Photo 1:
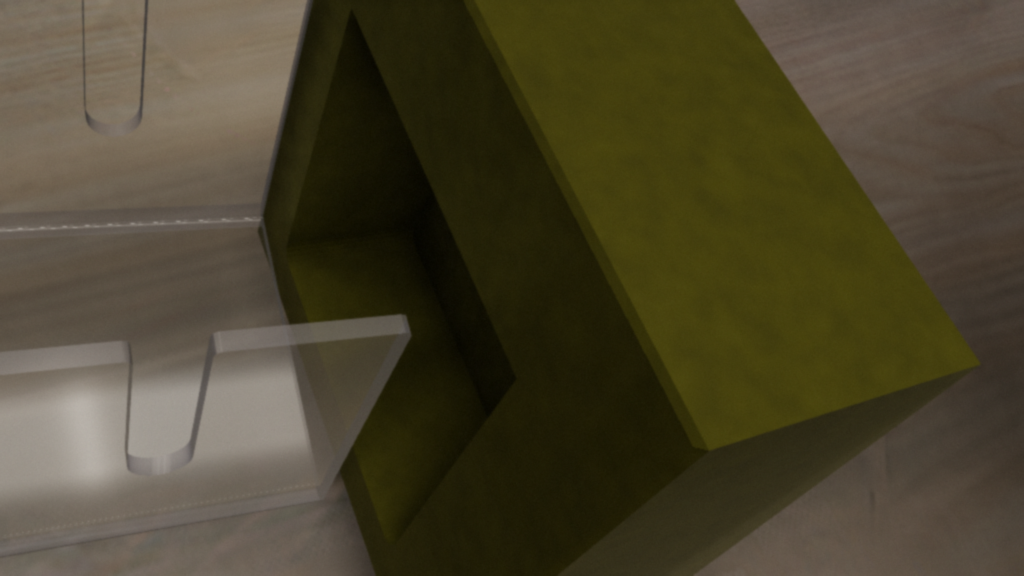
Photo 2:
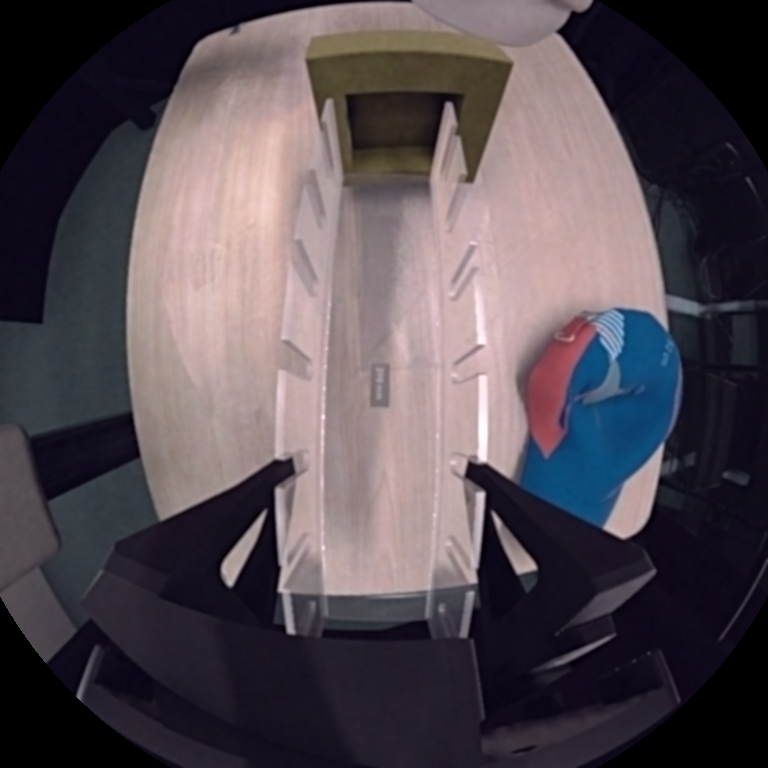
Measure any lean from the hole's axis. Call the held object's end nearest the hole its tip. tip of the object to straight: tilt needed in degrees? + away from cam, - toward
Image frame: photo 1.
+3°
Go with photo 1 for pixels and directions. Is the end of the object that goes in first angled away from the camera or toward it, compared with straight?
toward
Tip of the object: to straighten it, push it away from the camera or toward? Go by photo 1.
Away
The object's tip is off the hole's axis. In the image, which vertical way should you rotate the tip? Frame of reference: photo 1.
Up
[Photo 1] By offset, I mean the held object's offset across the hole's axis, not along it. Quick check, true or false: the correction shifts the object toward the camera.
True
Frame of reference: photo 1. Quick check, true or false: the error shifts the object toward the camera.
False
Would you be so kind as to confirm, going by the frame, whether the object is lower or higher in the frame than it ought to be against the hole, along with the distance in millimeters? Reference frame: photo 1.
Higher, 9.1 mm
